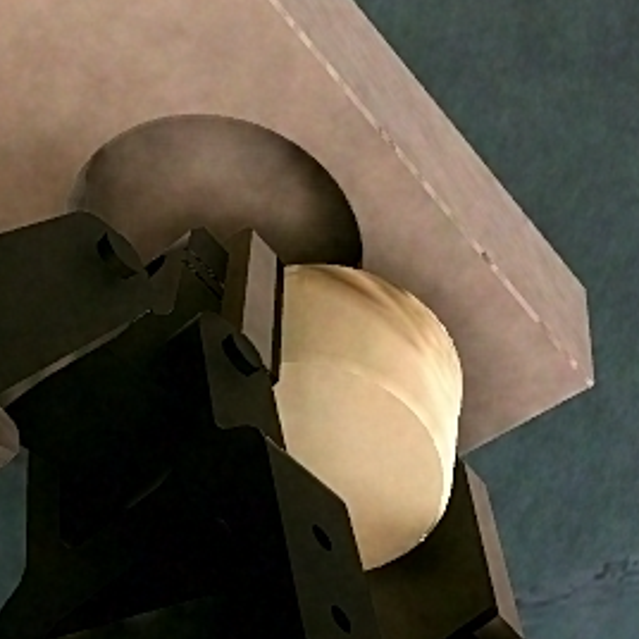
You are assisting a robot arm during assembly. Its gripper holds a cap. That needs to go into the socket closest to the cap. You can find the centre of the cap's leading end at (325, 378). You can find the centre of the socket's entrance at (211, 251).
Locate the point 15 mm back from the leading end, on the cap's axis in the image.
(311, 448)

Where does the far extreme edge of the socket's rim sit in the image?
(183, 369)

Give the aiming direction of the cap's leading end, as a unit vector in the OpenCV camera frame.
[0.11, -0.46, 0.88]

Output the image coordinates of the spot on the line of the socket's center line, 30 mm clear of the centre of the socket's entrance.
(164, 381)

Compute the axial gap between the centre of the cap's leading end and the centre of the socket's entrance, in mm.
3 mm

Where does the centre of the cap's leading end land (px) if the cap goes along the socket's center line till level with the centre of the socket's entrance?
(328, 365)

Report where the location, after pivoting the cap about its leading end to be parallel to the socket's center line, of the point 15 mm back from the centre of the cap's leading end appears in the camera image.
(313, 447)

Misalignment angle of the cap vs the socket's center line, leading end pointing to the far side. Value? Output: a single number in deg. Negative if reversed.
-1

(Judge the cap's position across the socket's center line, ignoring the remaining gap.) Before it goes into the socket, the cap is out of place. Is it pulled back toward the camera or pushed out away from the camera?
Pushed out

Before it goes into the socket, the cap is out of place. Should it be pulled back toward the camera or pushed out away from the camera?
Pulled back
